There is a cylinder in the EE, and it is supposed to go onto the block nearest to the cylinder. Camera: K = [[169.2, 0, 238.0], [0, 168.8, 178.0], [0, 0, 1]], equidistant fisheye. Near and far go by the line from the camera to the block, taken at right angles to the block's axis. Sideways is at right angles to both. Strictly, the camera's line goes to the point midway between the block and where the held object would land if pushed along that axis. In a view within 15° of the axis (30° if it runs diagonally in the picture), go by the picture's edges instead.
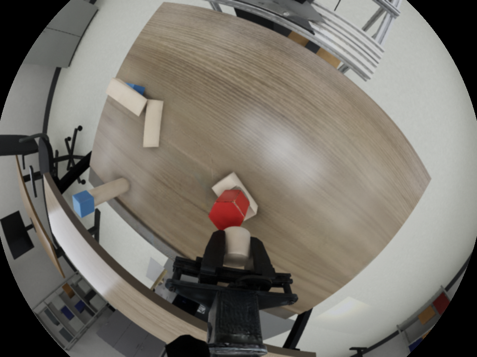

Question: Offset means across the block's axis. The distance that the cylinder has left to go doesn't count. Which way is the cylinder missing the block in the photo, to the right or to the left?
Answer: It's missing it to the right.
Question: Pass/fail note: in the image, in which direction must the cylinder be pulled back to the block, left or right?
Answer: Left
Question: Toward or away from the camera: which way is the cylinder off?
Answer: Away from the camera
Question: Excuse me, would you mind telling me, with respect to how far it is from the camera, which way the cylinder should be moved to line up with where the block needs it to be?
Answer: Nearer the camera
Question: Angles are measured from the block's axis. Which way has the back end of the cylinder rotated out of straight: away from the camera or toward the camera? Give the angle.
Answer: Away from the camera, 16°
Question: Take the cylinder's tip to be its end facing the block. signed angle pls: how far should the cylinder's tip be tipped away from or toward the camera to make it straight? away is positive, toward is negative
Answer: +16°
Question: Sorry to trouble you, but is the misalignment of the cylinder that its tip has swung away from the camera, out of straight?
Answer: No
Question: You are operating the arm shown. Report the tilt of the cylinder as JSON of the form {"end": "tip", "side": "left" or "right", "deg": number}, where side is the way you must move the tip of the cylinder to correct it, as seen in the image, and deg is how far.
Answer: {"end": "tip", "side": "right", "deg": 15}
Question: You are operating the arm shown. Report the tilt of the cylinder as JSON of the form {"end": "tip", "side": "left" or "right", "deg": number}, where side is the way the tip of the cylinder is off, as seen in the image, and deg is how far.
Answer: {"end": "tip", "side": "left", "deg": 15}
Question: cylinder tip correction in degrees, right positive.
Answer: 15
